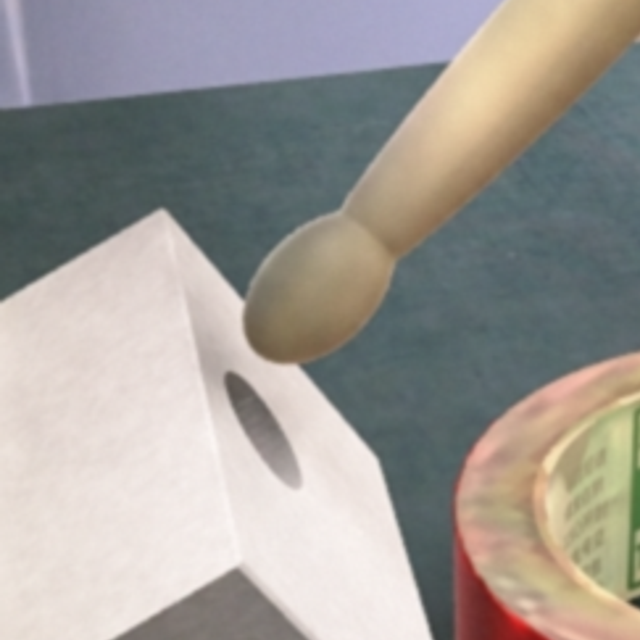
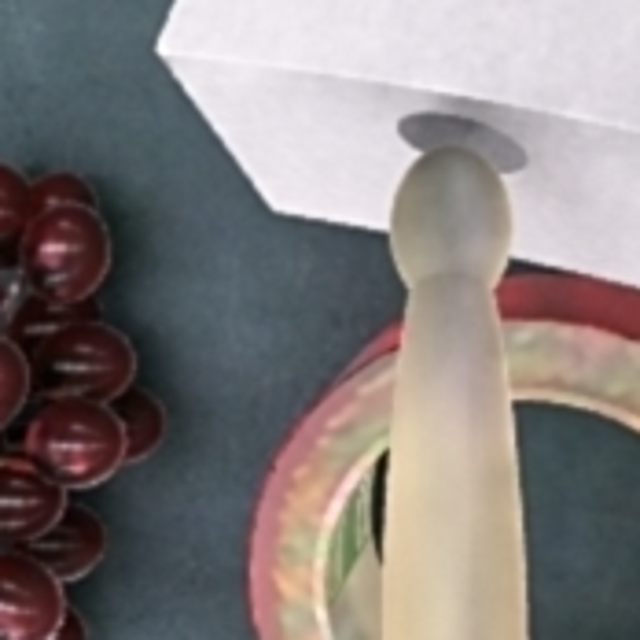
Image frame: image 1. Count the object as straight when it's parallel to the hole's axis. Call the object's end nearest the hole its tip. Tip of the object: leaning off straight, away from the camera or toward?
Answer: Toward

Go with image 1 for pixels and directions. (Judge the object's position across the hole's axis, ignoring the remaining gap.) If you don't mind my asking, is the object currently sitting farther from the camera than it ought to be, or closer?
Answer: closer

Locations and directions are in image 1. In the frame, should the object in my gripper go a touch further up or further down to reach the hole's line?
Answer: down

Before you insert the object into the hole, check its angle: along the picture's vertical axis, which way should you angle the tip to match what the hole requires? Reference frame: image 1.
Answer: Up

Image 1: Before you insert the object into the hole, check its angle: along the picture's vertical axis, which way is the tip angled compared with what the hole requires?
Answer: Down

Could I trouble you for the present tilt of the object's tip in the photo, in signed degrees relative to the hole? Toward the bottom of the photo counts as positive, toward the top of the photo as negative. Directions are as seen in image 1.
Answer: +17°
